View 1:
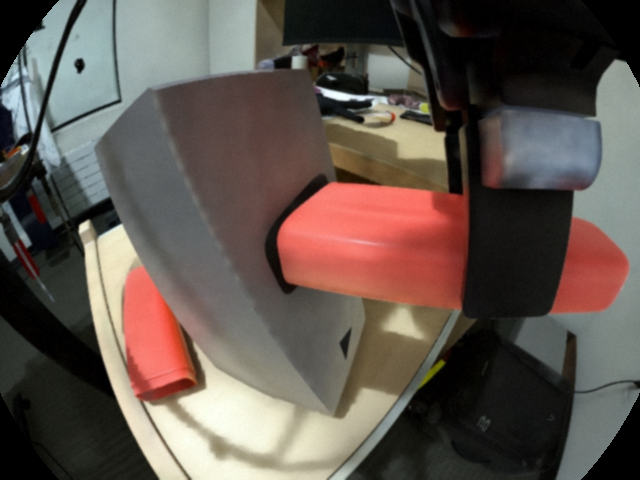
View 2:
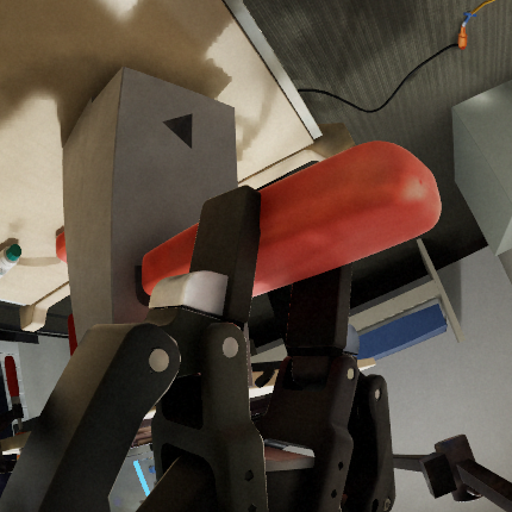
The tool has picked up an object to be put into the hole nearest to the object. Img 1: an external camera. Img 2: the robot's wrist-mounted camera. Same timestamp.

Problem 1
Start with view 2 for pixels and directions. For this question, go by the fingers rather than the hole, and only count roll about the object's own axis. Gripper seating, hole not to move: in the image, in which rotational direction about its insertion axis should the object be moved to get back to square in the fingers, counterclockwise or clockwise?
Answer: Clockwise
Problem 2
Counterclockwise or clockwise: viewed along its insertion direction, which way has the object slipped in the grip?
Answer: It has slipped counterclockwise in the grip.
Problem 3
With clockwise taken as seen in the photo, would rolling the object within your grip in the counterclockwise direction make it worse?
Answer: Yes
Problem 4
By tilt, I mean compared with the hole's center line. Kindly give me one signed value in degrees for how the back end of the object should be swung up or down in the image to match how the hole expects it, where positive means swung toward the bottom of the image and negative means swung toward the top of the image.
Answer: +7°
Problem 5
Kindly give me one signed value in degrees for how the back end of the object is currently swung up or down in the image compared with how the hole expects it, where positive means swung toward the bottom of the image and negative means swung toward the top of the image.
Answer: -7°
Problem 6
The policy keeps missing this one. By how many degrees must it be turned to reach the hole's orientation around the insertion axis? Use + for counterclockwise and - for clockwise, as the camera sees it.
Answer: 8°
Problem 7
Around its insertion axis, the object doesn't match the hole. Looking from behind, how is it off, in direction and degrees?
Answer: Clockwise by 8°
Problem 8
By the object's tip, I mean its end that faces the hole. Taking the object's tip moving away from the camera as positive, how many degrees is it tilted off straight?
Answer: -2°
